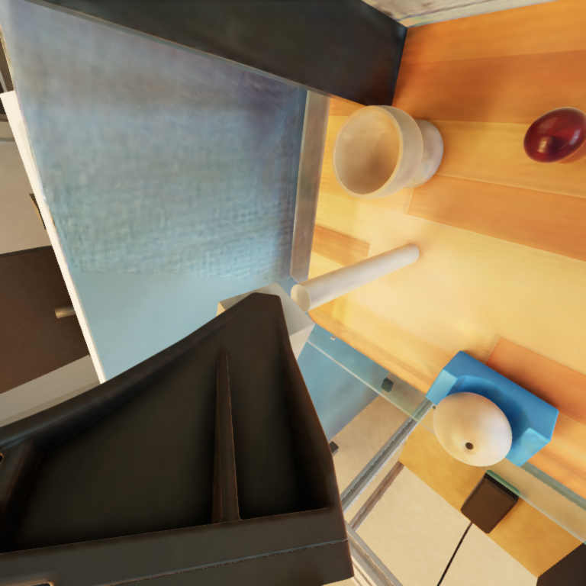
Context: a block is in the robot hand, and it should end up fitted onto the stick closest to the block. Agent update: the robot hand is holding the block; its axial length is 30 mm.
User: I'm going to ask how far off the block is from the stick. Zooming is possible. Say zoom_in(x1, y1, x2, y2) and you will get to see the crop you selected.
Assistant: zoom_in(240, 260, 370, 390)
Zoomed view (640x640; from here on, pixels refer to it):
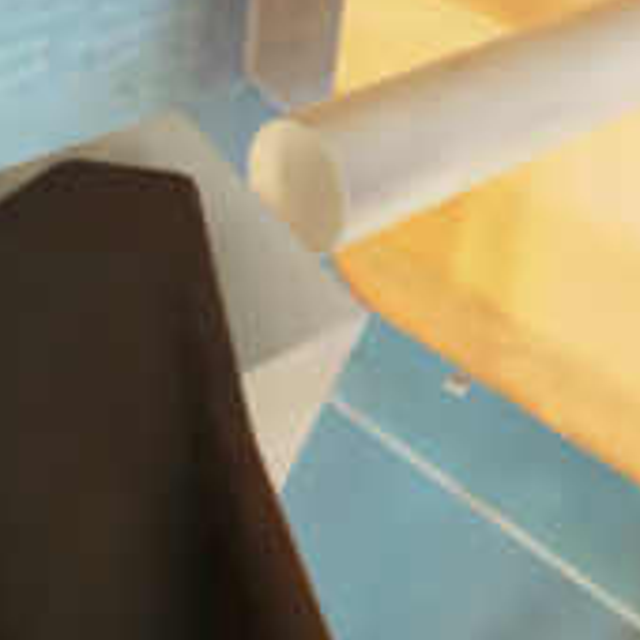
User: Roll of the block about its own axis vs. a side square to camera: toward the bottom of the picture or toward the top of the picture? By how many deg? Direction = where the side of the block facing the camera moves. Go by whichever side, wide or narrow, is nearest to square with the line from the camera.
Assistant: up, 28.4 deg
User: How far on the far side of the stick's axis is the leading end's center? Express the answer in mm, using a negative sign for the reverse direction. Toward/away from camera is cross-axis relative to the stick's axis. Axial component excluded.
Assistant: -2.0
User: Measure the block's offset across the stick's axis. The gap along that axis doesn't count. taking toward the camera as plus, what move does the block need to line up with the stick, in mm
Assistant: -2.0 mm
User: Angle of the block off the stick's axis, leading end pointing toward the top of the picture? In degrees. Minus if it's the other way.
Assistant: -0.7
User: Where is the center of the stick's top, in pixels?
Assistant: (295, 188)
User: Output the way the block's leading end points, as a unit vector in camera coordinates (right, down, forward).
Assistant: [0.74, -0.28, 0.62]
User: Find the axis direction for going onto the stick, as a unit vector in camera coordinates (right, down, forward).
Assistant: [0.73, -0.28, 0.62]
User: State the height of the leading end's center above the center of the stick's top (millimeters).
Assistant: 14.9 mm
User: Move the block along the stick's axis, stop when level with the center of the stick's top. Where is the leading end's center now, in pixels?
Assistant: (338, 256)
